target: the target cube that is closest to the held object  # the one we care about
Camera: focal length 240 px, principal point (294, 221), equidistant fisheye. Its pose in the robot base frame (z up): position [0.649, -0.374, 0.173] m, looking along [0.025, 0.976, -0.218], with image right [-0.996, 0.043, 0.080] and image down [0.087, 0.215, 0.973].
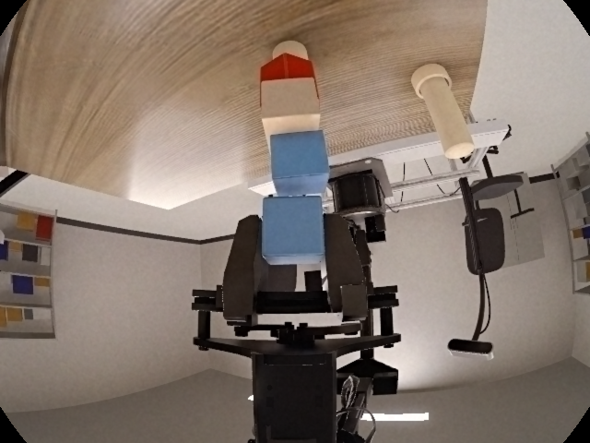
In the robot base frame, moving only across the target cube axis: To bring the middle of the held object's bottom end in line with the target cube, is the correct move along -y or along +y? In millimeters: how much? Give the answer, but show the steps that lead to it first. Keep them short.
Move right ≈ 5.7 mm, along [-1.00, 0.01, 0.00]
Move to the far side ≈ 0.3 mm, along [0.01, 1.00, 0.00]
y: 5.7 × 0.01 + 0.3 × 1.0 = 0.4 mm
Answer: 0.4 mm +y

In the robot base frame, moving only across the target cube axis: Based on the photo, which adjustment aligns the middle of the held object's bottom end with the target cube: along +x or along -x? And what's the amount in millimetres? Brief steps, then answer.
Move right ≈ 5.7 mm, along [-1.00, 0.01, 0.00]
Move to the far side ≈ 0.3 mm, along [0.01, 1.00, 0.00]
x: 5.7 × -1.0 + 0.3 × 0.01 = -5.7 mm
Answer: 5.7 mm -x

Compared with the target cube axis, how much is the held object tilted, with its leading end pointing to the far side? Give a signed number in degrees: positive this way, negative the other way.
5

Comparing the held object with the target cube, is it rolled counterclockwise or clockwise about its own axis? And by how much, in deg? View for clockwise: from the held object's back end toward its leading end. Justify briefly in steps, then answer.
Across its leading end, its midline runs from (265, 207) to (319, 206)
Matched to the target cube, that would run from (265, 207) to (319, 205)
So it's rolled about 2° clockwise
Answer: 2° clockwise

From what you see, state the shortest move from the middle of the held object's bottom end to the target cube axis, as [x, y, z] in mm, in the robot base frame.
[-5.7, 0.3, 0.0]

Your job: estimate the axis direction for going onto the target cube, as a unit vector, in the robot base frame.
[0.00, 0.00, -1.00]

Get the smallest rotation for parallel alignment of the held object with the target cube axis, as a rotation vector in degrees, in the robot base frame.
[-5, -3, 0]

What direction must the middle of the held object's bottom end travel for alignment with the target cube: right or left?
right

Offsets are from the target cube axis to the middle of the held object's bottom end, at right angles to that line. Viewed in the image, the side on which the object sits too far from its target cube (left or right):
Left
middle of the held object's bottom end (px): (292, 206)
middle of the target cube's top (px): (301, 186)
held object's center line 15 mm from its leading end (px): (292, 233)
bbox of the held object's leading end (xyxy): [261, 194, 321, 216]
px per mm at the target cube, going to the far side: 0.6
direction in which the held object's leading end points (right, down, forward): [-0.02, -0.95, 0.30]
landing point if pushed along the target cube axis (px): (290, 187)
